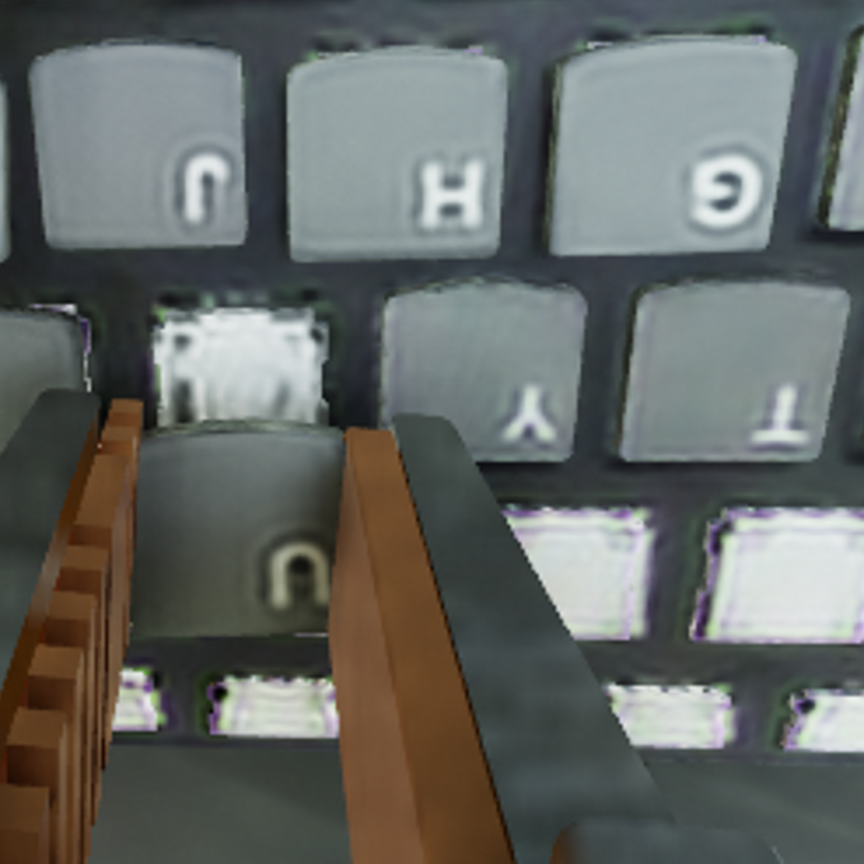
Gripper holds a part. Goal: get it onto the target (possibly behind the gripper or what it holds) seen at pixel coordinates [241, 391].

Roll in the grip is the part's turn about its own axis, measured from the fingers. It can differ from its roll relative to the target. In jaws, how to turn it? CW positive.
+6.6°
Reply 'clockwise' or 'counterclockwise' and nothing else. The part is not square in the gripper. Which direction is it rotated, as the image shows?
counterclockwise
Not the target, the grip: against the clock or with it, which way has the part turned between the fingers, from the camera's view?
against
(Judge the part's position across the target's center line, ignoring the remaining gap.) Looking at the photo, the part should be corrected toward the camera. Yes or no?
Yes
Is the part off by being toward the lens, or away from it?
Away from the lens, 2.9 mm.
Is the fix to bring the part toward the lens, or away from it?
Toward the lens, 2.9 mm.
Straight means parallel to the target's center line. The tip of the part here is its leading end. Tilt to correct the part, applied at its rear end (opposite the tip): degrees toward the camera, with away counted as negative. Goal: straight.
-5.6°
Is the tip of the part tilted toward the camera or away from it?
away
